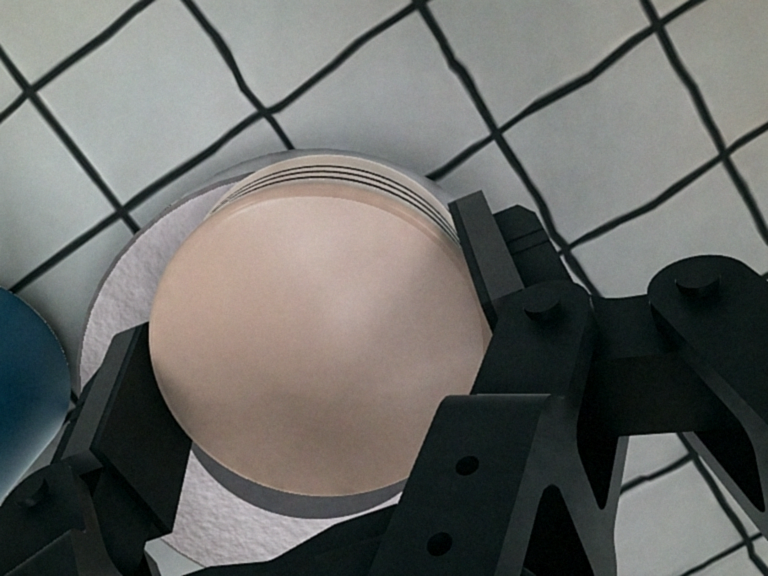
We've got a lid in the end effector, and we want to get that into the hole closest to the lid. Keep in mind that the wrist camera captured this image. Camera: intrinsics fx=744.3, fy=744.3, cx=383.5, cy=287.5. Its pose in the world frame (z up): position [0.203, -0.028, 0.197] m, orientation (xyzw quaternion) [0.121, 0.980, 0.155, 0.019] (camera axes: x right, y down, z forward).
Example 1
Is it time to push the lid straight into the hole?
Not yet. Swing the lid's tail end 3 degrees toward the viewer, pivoting on its leading end. Shift the lid 31.9 mm away from the viewer. Then slide it straight in.
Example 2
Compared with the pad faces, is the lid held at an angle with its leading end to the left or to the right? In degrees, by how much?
0 degrees
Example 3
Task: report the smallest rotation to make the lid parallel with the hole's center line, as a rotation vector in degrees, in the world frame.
[3, -1, 0]
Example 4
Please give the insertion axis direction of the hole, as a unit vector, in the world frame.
[0.00, 0.00, -1.00]
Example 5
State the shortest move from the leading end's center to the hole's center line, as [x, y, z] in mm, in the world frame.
[13.6, 28.9, 0.0]
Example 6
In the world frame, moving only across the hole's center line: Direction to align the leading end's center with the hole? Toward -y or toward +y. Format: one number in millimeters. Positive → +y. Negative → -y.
28.9
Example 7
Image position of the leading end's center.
(331, 300)
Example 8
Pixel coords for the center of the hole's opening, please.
(312, 402)
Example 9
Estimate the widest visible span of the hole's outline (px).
274 px
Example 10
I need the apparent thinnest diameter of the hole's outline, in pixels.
246 px
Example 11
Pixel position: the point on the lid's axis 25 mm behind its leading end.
(321, 350)
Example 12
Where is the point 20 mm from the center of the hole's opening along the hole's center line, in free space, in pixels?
(304, 443)
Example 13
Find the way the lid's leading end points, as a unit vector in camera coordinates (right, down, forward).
[0.01, -0.36, 0.93]
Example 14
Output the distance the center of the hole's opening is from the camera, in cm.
18.6 cm
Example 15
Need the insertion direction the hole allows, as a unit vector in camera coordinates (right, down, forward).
[0.00, -0.31, 0.95]
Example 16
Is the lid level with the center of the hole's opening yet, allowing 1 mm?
no
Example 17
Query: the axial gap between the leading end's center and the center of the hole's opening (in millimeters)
13.8 mm
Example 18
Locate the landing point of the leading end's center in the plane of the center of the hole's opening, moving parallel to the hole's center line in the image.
(335, 281)
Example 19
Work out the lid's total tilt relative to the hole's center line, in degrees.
3 degrees
